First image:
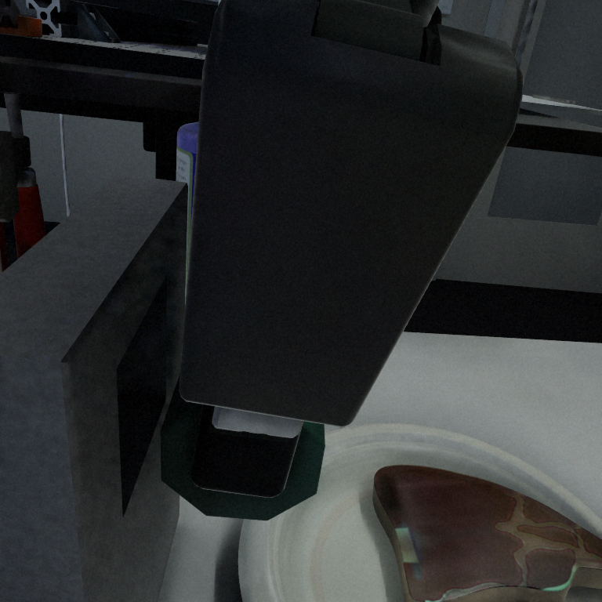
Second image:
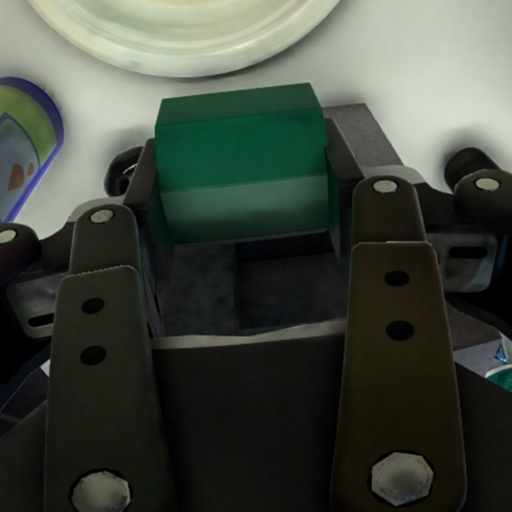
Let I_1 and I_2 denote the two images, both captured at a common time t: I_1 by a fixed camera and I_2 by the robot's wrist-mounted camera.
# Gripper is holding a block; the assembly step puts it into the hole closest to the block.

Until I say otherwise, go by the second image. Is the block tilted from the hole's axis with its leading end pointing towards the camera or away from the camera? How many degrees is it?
Away, 1°
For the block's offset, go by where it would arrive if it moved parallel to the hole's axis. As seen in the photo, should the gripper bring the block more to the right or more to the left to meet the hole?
It should bring it more to the right.
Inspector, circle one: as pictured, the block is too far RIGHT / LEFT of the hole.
Left
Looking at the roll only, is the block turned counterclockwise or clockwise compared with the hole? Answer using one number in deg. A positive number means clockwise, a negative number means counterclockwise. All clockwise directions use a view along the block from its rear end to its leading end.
-1
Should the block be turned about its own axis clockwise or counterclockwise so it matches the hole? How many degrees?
Clockwise, 1°
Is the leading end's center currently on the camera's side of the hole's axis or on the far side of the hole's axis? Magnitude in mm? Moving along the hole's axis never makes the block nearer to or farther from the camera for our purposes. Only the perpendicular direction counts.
Far side, 14.9 mm
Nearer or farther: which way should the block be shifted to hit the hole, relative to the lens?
Nearer
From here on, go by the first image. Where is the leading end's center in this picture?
(177, 403)
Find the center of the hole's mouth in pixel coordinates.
(146, 387)
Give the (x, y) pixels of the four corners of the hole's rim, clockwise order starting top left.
(167, 273), (165, 399), (122, 519), (116, 369)
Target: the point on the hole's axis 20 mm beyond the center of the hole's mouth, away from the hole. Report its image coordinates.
(233, 396)
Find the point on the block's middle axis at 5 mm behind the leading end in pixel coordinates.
(196, 404)
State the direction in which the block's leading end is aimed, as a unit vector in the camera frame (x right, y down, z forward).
[-0.99, -0.10, -0.05]
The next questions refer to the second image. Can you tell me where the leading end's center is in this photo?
(250, 223)
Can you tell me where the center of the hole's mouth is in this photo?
(309, 265)
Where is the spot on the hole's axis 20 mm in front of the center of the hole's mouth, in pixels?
(307, 206)
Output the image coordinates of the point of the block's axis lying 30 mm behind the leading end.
(240, 131)
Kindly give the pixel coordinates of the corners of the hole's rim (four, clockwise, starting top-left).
(232, 227), (365, 212), (403, 307), (234, 329)
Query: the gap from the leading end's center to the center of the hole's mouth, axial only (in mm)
4.4 mm
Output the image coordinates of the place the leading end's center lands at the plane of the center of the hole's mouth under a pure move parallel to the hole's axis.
(252, 234)
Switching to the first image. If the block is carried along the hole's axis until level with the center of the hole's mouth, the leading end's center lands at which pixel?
(161, 401)
